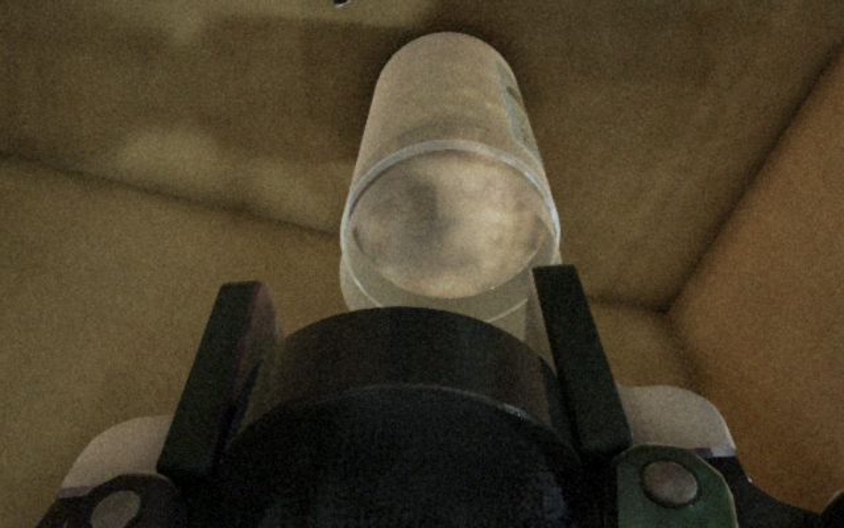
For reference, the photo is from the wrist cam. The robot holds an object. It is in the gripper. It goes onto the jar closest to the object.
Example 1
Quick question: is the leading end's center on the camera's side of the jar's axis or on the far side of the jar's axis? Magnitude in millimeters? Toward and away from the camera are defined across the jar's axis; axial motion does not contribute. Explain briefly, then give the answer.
Leading end at (404, 429), jar at (450, 282)
Gap along the axis ≈ 31.4 mm
Pushed straight on, it lands at (410, 289)
Its miss has a component of 7.4 px away from the camera
Scale that way ≈ 4.51 px/mm
Offset = 7.4 / 4.51 = 1.6 mm
Final answer: far side, 1.6 mm
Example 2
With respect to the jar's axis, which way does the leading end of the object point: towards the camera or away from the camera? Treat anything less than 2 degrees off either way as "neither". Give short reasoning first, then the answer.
If it were straight, the object would be seen about 50° from end-on
It's seen about 51° from end-on
Its back end leans 51 - 50 = 1° away from the camera, so its leading end points towards the camera
Final answer: neither
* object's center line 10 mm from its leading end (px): (401, 494)
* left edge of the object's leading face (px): (241, 429)
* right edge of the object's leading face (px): (567, 429)
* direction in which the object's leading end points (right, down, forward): [0.01, -0.59, 0.81]
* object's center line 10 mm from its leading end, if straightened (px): (401, 493)
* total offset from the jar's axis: 7.3 mm
